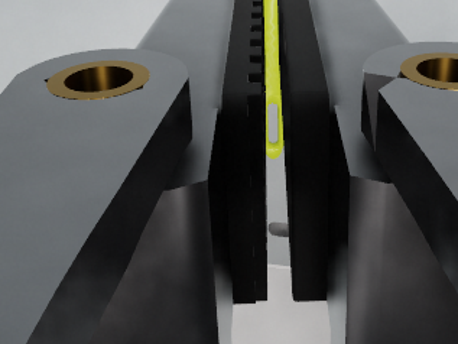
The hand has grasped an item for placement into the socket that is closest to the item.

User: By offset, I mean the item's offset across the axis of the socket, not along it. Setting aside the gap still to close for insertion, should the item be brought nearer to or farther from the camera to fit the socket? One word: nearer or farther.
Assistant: farther

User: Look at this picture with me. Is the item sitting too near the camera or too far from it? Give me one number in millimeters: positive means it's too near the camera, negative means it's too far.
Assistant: +3.8 mm

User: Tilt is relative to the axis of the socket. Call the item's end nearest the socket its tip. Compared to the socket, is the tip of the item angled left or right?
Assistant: Right.

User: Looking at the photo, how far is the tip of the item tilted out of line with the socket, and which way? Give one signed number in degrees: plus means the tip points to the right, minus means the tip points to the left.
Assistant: 11°

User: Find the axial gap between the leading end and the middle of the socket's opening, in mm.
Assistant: 19.0 mm

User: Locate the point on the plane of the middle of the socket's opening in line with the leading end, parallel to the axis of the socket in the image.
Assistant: (256, 236)

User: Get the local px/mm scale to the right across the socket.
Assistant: 4.9

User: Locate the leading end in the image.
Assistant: (273, 157)

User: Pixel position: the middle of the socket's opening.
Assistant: (282, 229)

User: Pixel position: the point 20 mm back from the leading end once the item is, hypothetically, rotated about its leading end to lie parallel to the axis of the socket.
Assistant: (294, 62)

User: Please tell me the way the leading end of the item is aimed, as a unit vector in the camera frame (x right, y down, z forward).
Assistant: [0.00, 0.88, 0.47]
